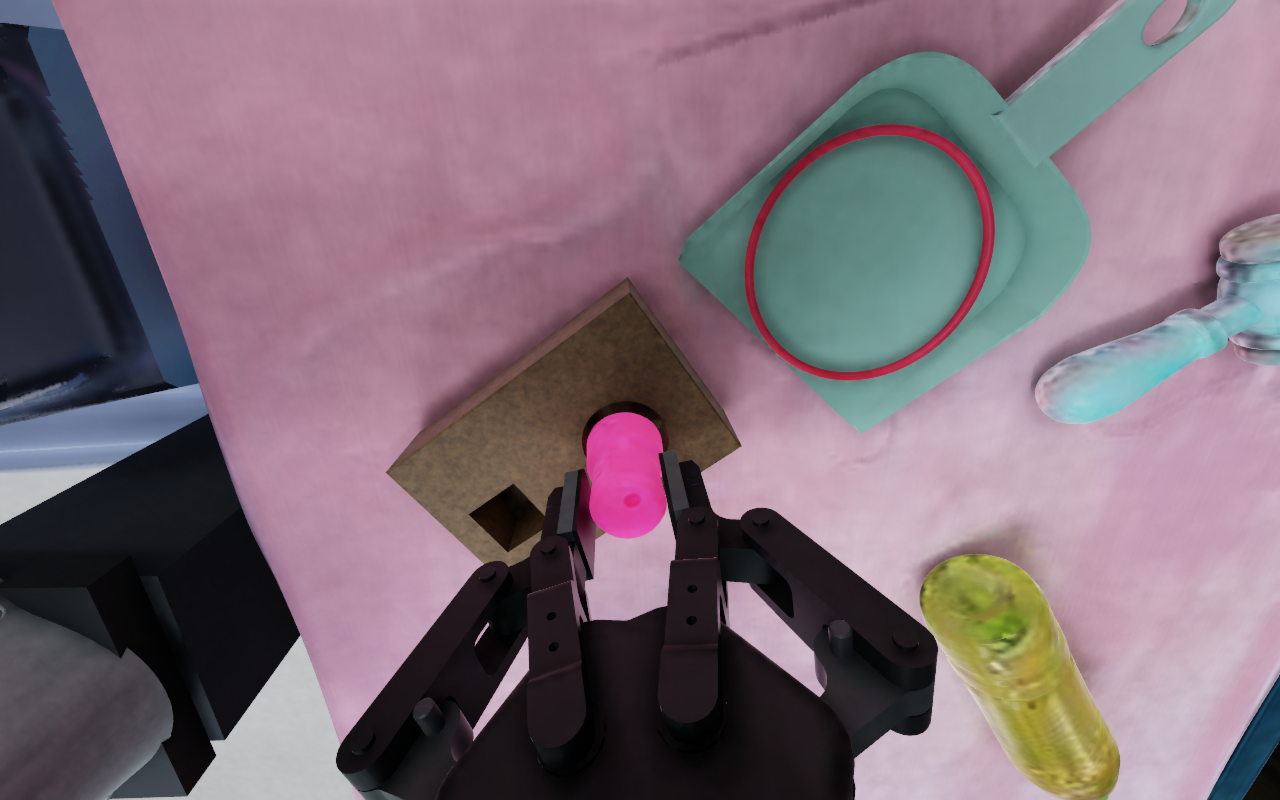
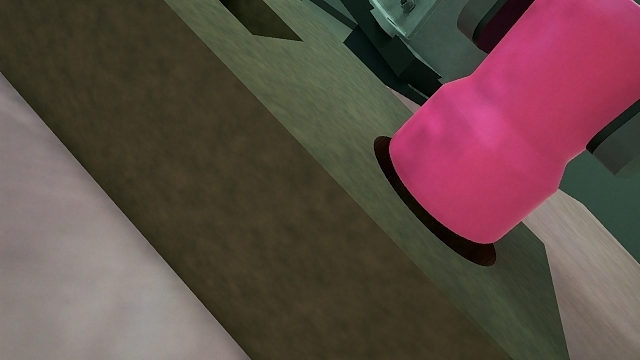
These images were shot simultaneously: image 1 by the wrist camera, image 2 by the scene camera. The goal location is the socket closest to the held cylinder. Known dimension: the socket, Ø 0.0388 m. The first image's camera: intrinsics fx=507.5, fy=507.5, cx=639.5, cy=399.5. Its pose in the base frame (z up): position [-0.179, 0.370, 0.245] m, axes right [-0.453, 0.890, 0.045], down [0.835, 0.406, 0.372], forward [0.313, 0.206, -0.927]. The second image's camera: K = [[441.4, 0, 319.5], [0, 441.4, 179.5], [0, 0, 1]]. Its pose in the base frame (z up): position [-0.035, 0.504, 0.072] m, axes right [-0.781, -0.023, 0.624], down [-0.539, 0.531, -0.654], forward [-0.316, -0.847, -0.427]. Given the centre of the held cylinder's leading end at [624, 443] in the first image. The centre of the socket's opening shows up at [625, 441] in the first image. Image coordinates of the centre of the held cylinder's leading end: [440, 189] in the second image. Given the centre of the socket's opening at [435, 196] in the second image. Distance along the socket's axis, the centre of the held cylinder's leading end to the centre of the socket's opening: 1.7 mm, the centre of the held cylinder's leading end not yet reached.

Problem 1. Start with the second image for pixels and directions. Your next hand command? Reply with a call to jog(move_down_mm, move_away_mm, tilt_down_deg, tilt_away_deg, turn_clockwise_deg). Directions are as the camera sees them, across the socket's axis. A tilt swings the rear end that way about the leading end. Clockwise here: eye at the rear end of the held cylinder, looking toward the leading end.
jog(0.5, -0.3, 2, 5, 0)
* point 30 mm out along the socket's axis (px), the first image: [627, 476]
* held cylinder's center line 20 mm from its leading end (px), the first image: [625, 469]
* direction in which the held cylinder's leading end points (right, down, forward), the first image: [-0.06, -0.45, 0.89]
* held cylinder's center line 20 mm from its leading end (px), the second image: [506, 127]
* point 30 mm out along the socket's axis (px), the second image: [543, 102]
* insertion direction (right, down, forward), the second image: [-0.62, 0.65, 0.43]
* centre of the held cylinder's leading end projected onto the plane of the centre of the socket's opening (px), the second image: [434, 194]
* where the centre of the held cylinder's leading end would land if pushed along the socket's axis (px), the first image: [624, 441]
